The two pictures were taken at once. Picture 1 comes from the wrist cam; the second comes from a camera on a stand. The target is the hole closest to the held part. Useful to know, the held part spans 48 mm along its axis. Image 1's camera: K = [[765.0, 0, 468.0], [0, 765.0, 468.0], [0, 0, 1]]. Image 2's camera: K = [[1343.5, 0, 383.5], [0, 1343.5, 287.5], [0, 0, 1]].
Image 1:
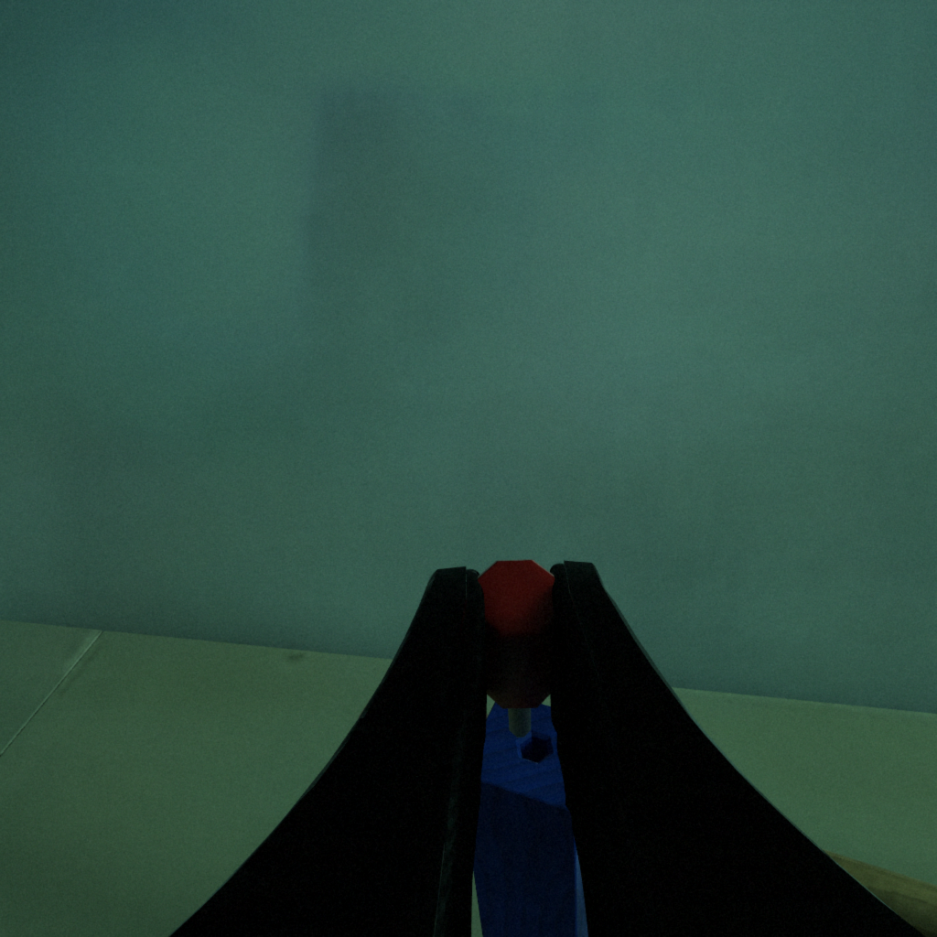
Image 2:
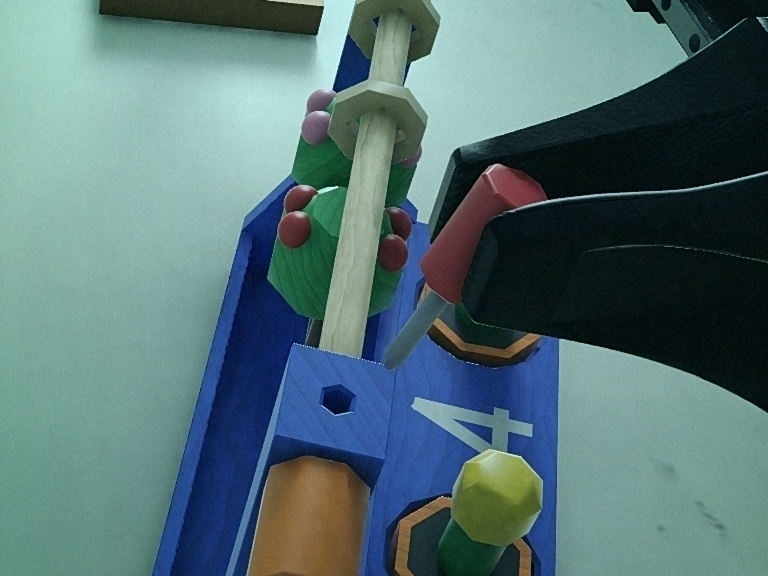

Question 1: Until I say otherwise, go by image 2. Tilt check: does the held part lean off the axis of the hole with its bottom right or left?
left
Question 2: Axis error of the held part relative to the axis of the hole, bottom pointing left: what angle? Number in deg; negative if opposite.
12.6
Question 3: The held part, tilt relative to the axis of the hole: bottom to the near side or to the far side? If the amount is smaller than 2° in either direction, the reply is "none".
near side
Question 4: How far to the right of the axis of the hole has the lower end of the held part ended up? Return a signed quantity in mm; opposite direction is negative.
6.9
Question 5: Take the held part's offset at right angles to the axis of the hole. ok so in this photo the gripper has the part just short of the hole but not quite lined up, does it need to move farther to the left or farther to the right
farther to the left
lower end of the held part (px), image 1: (520, 732)
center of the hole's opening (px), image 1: (534, 746)
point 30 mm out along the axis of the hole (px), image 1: (528, 640)
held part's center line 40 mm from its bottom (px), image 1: (516, 623)
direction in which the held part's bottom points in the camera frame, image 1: [0.06, 0.66, 0.75]
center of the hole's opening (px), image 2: (337, 399)
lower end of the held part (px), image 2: (387, 366)
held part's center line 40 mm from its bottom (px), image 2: (495, 220)
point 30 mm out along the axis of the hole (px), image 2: (371, 300)
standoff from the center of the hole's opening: 13.0 mm
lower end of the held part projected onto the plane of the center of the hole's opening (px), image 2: (372, 407)
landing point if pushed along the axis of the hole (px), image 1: (523, 775)
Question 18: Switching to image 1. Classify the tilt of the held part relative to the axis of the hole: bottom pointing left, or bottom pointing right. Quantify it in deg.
left, 1.1°
